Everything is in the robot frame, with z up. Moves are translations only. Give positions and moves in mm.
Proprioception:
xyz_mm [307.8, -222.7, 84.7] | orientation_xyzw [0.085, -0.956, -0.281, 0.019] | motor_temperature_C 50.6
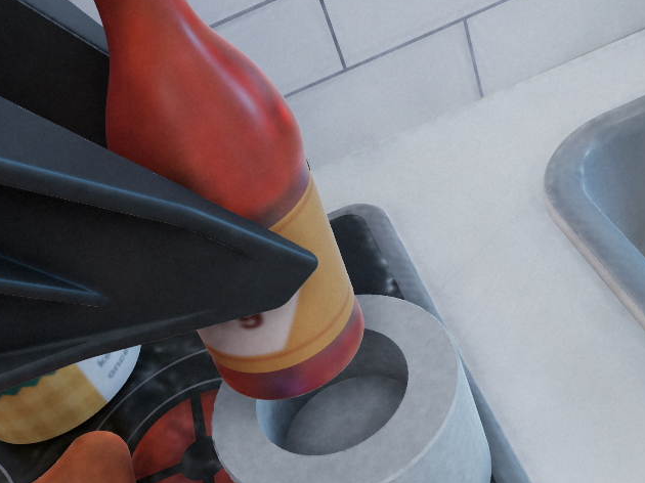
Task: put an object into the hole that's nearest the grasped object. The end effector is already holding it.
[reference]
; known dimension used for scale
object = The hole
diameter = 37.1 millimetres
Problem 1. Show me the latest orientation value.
[0.085, -0.956, -0.281, 0.019]
